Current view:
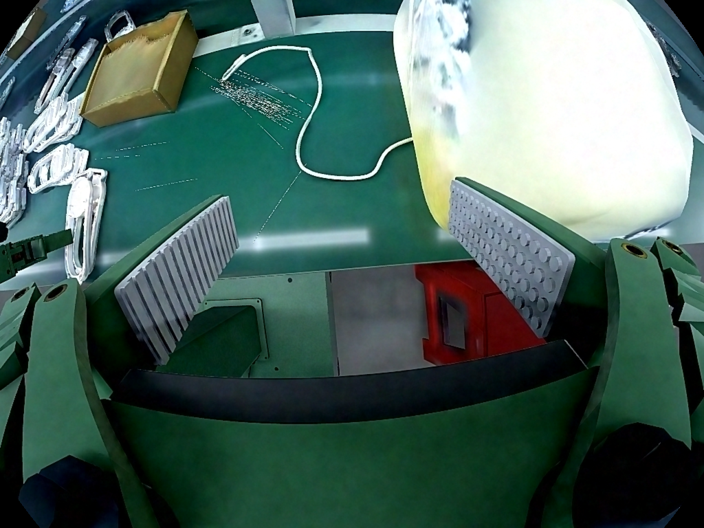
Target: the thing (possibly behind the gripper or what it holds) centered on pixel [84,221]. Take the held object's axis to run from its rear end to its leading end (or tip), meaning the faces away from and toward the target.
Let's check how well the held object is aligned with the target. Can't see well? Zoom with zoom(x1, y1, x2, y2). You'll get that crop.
zoom(0, 120, 230, 350)
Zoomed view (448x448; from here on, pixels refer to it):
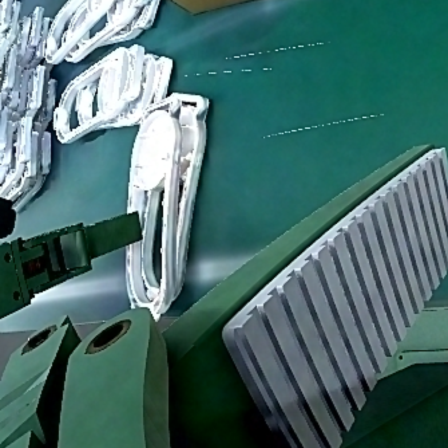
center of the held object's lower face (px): (158,211)
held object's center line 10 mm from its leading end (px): (149,210)
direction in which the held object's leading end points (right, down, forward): [-0.02, 0.01, 1.00]
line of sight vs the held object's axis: 54.3°
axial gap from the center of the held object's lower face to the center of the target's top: 5.4 mm
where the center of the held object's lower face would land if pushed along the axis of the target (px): (163,212)
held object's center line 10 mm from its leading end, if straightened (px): (149,211)

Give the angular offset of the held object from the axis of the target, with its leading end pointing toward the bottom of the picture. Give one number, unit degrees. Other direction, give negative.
+3.6

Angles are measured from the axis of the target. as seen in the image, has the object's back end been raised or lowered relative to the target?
it's been raised.
